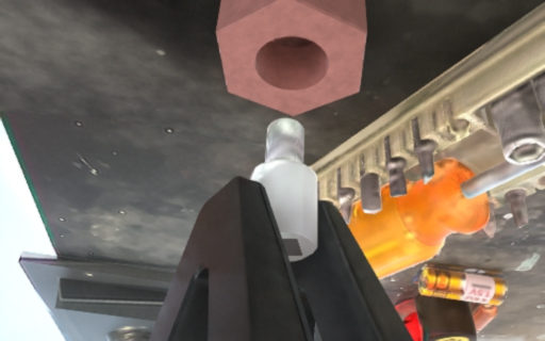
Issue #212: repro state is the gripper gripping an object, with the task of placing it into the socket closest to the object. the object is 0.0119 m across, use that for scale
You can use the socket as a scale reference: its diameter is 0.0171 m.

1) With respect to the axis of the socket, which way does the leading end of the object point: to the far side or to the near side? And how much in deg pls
far side, 1°
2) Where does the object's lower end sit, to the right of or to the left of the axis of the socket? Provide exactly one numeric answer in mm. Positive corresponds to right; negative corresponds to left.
-0.6
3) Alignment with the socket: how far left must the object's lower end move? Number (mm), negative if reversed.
-0.6
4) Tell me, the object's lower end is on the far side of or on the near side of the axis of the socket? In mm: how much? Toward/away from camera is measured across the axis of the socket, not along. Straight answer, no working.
near side, 8.3 mm
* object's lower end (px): (285, 128)
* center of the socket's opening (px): (291, 65)
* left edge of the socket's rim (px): (254, 63)
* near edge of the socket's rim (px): (293, 36)
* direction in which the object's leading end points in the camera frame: [0.05, -0.83, 0.56]
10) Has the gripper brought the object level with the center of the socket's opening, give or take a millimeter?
no
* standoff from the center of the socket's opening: 25.2 mm
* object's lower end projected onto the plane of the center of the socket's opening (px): (290, 37)
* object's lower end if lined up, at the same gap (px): (287, 153)
